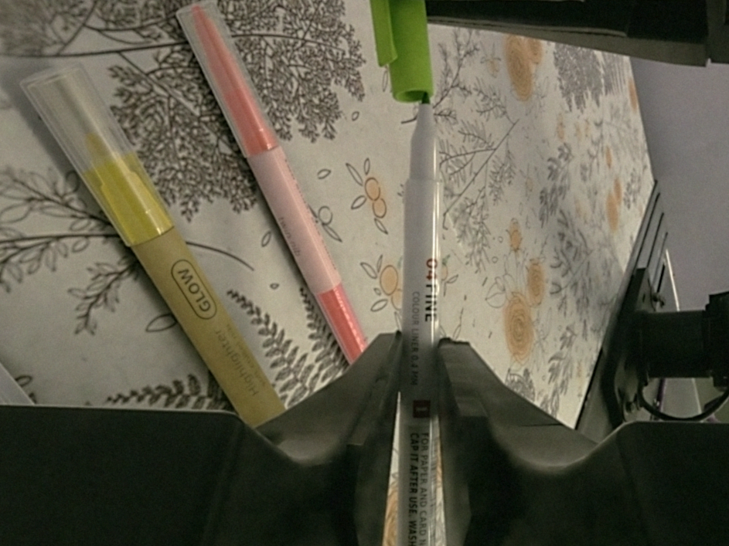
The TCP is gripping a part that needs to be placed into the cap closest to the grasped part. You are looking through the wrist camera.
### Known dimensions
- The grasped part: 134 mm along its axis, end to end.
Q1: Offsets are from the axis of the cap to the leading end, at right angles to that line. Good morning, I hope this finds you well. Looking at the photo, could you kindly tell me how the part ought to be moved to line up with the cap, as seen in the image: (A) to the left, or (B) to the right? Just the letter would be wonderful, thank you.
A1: A
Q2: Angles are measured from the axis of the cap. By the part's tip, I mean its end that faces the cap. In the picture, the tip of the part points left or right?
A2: right
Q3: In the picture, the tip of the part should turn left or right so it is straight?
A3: left
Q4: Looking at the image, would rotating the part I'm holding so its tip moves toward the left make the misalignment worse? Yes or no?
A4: No
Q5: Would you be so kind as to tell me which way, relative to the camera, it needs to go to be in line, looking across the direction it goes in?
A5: Away from the camera
